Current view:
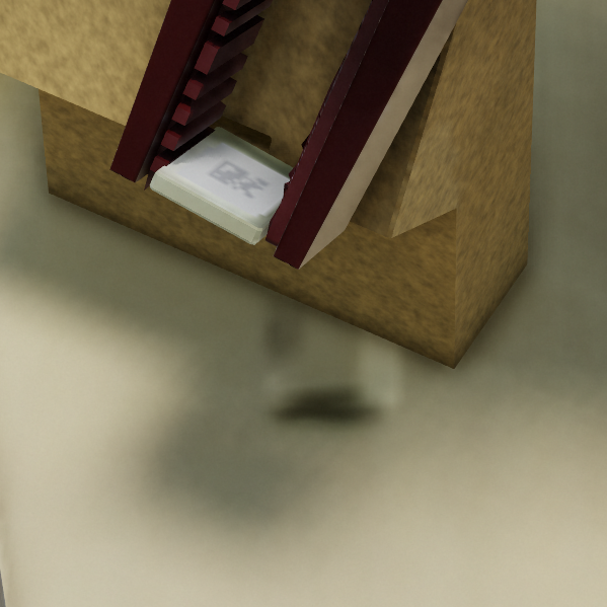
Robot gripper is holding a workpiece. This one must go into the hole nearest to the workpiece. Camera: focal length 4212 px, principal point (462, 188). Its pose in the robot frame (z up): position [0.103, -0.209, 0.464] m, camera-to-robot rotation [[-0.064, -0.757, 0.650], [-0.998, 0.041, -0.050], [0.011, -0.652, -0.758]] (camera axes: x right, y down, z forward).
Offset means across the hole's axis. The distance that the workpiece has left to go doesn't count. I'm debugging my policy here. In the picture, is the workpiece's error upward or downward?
Downward
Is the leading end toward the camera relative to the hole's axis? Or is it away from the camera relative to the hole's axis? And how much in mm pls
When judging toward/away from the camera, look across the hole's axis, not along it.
Toward, 9 mm
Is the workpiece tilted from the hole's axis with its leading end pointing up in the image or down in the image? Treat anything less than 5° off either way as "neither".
Up
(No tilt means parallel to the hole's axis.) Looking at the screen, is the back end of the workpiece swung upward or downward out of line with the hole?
downward
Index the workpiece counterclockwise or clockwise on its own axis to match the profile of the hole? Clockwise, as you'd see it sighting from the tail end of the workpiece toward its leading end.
Counterclockwise
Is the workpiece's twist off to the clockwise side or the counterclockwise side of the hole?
clockwise
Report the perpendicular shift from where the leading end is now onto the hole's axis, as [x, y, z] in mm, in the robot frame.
[5.9, 10.1, -0.6]
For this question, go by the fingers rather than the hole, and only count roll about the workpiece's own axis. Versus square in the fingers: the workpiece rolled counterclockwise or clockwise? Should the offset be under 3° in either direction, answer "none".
none
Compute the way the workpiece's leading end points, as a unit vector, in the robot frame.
[0.78, -0.33, -0.53]
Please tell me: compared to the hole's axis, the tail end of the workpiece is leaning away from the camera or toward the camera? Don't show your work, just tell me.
Toward
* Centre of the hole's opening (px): (216, 126)
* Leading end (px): (265, 161)
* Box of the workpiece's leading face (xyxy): [209, 124, 320, 198]
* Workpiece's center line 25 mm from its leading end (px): (205, 207)
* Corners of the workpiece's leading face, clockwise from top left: (218, 124), (320, 180), (312, 198), (209, 141)
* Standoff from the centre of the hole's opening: 8 mm
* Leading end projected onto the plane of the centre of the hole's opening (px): (288, 152)
